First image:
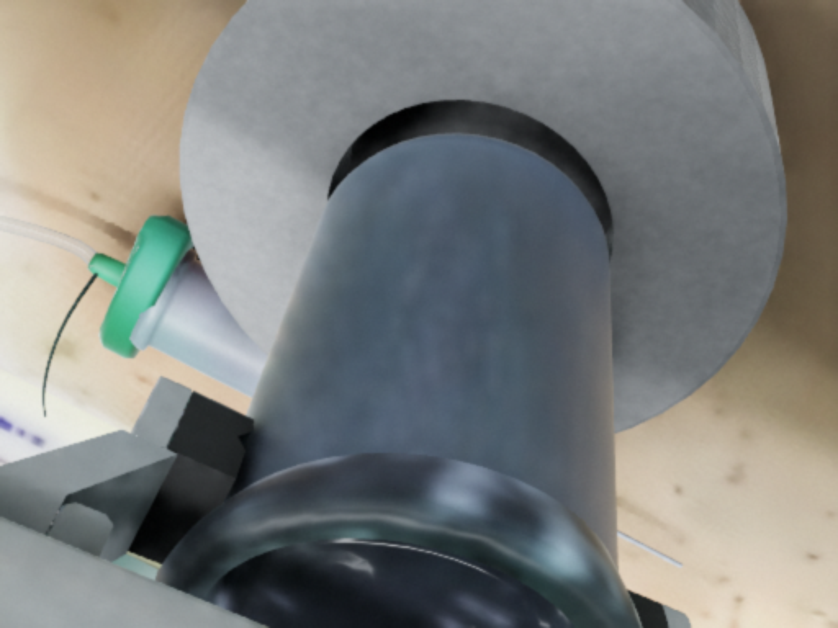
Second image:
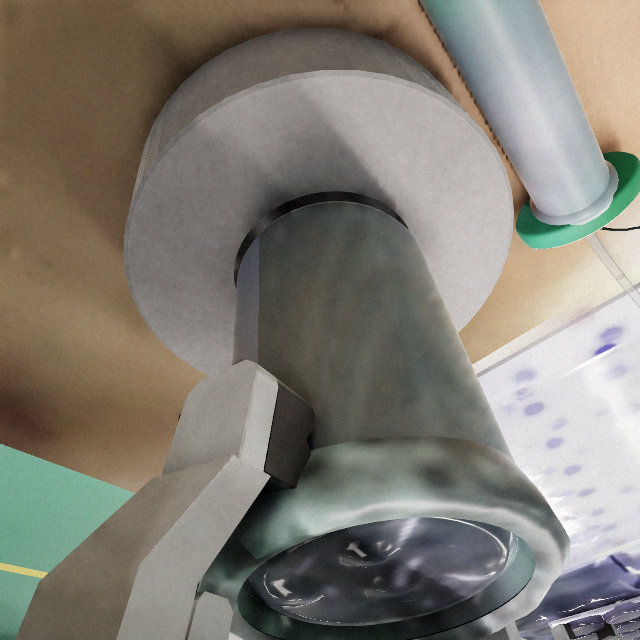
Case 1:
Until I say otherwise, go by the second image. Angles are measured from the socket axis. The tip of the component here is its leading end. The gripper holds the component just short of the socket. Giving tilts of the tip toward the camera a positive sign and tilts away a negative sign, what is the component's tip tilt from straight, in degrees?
-3°
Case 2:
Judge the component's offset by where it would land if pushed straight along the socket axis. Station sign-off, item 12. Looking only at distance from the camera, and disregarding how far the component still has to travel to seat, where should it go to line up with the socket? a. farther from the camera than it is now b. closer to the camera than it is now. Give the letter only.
a
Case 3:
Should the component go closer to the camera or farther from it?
Farther
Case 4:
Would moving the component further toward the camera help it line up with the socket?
No
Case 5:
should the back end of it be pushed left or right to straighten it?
right
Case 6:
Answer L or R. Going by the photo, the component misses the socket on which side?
R
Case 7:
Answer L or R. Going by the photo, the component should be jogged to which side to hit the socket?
L
